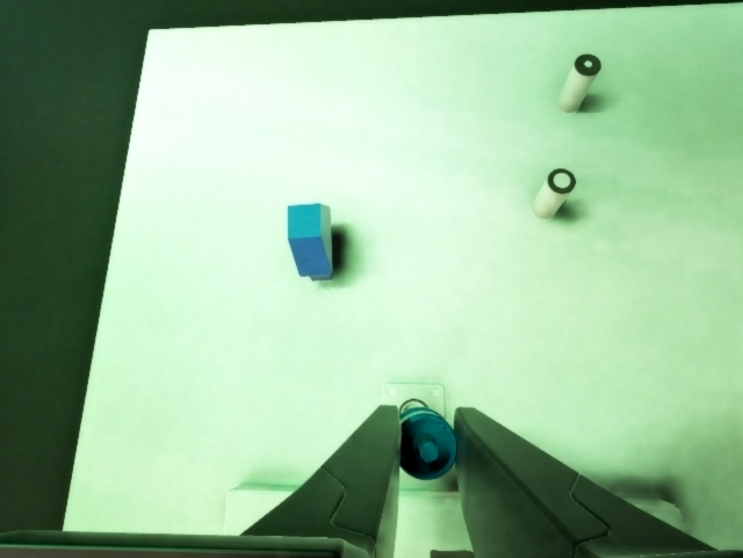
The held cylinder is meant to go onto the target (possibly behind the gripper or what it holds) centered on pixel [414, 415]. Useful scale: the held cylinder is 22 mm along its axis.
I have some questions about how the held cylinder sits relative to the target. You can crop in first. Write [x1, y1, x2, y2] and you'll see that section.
[340, 350, 490, 500]
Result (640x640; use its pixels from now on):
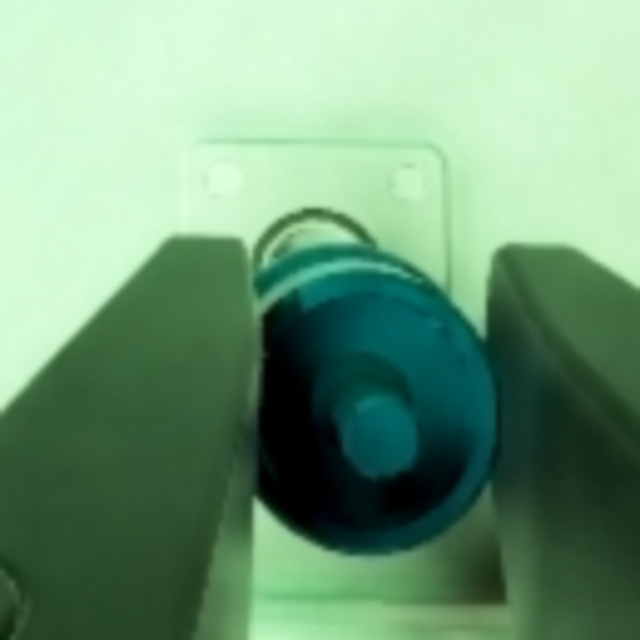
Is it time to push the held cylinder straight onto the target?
No. Tilt the held cylinder's back end 4° left and 4° up in the image, pivoting on its leading end. Shift the held cylinder 1.2 mm left and 5.0 mm up in the image. Then push it straight on.
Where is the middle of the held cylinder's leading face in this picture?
x=340, y=373
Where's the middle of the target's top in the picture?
x=316, y=280
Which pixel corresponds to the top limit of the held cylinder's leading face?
x=337, y=238
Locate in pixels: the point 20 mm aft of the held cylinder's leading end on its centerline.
x=377, y=427
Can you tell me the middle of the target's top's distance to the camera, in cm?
12.7 cm
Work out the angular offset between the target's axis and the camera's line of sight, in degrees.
1°
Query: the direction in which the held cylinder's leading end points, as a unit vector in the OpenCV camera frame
[0.01, 0.20, 0.98]
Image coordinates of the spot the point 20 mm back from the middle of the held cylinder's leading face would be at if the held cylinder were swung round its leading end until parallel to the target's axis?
x=348, y=398
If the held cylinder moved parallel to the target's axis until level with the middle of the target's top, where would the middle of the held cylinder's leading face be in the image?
x=338, y=367
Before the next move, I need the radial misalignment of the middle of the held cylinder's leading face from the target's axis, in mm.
5.1 mm
